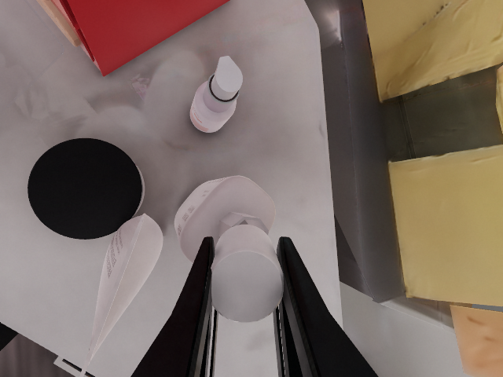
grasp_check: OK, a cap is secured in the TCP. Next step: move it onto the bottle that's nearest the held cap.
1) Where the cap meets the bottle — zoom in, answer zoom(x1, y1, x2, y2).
zoom(190, 160, 350, 320)
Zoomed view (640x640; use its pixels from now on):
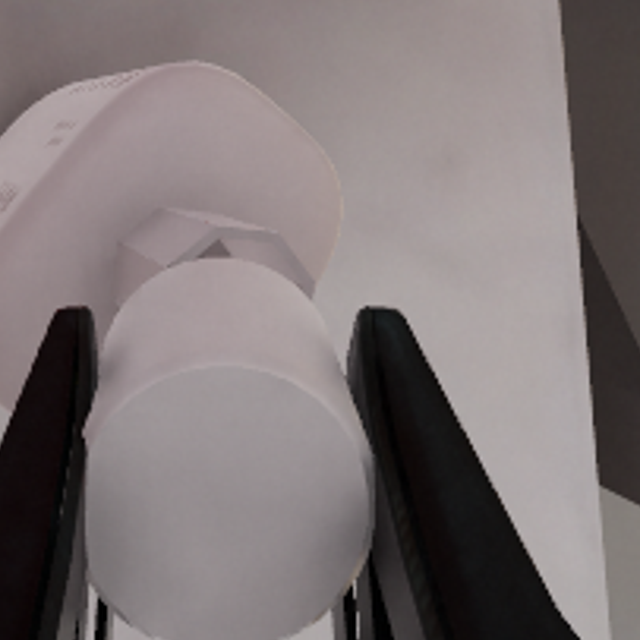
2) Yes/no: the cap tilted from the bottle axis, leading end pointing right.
yes
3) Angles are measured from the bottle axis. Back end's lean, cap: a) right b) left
b
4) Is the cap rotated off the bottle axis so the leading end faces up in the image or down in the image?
up
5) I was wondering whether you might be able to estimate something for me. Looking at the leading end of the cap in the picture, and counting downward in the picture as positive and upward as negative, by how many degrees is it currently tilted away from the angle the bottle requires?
-4.2°
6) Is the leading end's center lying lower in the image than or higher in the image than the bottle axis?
lower
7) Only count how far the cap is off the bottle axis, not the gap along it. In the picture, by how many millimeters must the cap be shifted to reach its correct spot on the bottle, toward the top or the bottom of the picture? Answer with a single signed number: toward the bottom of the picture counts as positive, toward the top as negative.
-4.9 mm
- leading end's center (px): [218, 373]
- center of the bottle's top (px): [237, 307]
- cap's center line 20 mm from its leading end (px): [220, 437]
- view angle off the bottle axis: 19.1°
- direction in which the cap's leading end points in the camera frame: [-0.03, -0.07, 1.00]
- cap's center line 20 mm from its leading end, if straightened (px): [276, 419]
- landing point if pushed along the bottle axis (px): [188, 350]
